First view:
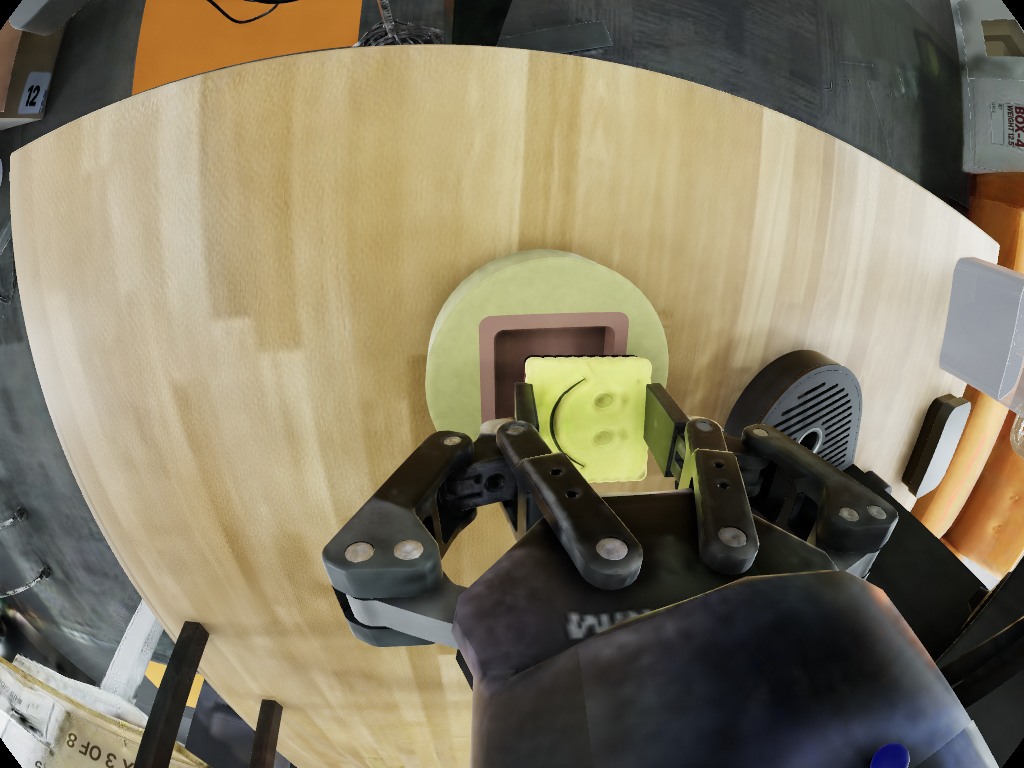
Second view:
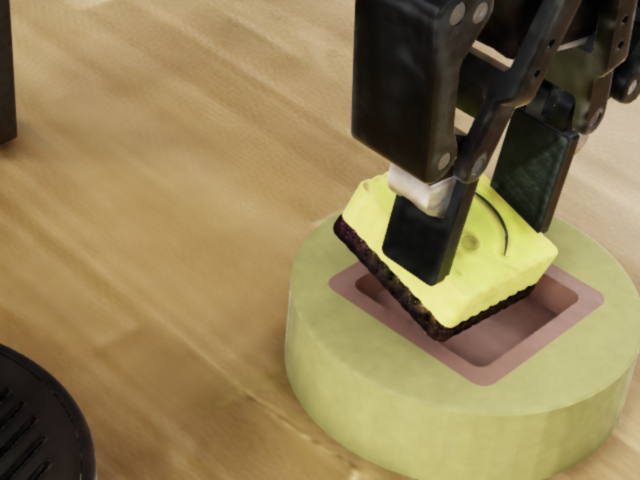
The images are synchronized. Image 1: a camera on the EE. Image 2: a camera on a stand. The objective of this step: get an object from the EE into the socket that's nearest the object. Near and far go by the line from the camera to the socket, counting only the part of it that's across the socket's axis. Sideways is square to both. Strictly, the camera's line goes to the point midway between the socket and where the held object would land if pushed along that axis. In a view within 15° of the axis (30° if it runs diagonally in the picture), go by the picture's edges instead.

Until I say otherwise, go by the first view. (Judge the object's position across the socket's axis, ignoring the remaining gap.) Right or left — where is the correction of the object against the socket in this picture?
Left
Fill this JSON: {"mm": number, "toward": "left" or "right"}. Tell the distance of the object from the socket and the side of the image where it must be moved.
{"mm": 4, "toward": "left"}
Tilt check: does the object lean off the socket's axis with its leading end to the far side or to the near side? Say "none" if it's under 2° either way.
far side
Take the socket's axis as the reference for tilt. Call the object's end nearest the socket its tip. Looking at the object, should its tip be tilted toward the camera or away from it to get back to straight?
toward
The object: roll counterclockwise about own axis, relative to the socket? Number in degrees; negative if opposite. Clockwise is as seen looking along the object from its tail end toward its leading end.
-0.9
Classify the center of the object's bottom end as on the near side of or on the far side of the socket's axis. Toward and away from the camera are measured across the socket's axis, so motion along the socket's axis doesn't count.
far side
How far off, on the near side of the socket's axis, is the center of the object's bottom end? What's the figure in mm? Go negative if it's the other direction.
-12
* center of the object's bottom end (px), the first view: [581, 413]
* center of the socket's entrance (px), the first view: [554, 385]
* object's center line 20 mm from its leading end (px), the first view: [589, 422]
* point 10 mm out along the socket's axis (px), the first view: [559, 395]
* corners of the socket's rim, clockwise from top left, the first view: [493, 330], [615, 325], [605, 433], [495, 442]
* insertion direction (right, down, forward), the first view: [-0.14, -0.41, 0.90]
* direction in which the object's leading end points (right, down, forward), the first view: [0.00, -0.12, 0.99]
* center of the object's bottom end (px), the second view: [432, 261]
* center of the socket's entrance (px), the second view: [467, 290]
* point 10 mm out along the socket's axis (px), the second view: [471, 266]
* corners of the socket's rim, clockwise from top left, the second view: [349, 284], [455, 220], [584, 296], [481, 370]
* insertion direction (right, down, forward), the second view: [-0.08, 0.80, 0.60]
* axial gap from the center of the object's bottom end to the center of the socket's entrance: 12 mm
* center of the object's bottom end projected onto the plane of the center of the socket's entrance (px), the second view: [427, 290]
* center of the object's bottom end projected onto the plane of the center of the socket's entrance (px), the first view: [574, 401]
